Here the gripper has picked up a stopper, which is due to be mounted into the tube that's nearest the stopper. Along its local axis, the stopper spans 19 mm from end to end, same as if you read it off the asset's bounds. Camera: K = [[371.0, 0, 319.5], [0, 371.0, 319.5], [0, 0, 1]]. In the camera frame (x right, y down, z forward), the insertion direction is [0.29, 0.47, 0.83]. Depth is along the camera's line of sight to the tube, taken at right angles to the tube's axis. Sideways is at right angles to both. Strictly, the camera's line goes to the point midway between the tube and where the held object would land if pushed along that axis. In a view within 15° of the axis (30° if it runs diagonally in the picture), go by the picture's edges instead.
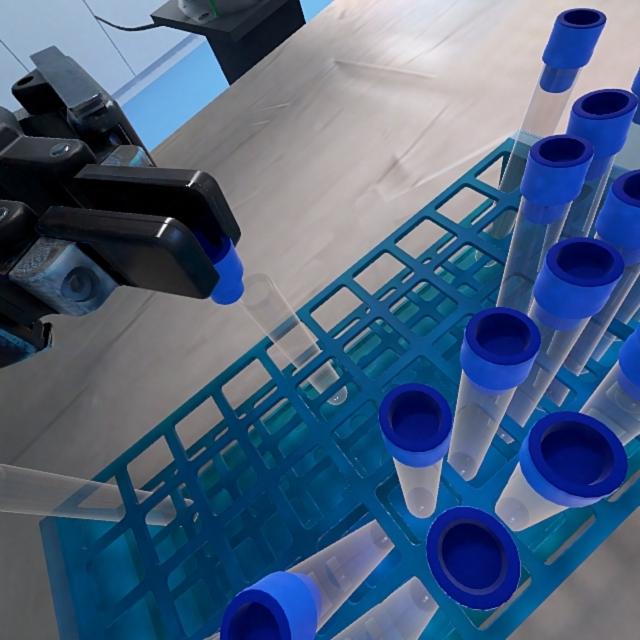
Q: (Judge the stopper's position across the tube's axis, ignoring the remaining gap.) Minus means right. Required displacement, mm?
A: -6 mm
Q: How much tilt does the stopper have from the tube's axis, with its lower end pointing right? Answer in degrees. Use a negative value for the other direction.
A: -10
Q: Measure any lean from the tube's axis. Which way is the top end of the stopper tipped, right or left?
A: It's tipped right.
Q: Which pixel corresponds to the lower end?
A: x=228, y=292
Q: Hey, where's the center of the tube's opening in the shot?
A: x=254, y=290
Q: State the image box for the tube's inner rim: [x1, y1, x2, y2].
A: [238, 276, 270, 305]
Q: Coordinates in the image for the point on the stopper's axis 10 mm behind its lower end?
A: x=216, y=270
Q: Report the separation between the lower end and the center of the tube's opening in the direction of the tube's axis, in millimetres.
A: 2
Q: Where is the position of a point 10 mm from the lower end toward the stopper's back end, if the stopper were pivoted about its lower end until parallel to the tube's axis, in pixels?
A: x=209, y=271
